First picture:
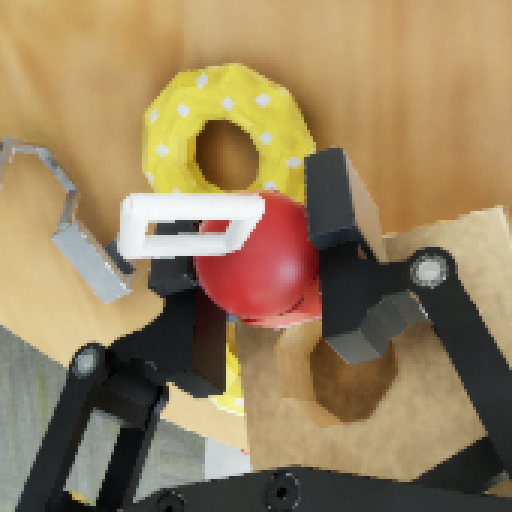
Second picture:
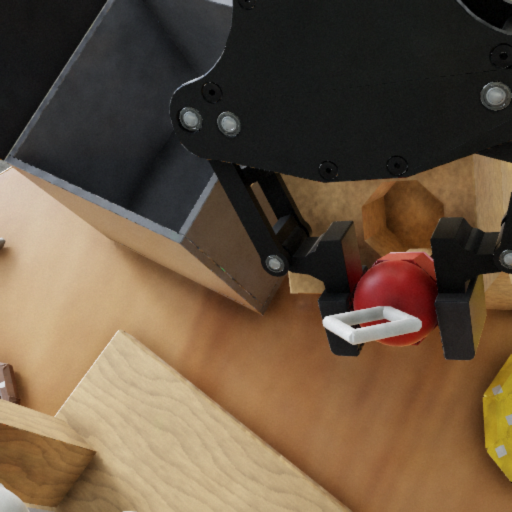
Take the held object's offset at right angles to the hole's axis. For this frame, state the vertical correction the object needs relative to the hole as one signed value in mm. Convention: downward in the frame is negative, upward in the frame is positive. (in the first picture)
-12 mm
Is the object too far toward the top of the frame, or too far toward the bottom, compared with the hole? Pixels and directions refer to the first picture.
Too far toward the top
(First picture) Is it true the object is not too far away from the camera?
No
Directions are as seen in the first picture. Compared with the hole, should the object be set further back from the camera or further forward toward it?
Further forward
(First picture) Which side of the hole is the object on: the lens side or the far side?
the far side
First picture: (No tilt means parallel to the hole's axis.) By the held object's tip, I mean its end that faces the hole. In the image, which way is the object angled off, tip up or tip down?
Tip up
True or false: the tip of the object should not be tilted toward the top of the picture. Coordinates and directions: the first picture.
True
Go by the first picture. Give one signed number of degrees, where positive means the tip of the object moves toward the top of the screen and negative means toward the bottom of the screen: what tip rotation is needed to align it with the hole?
-4
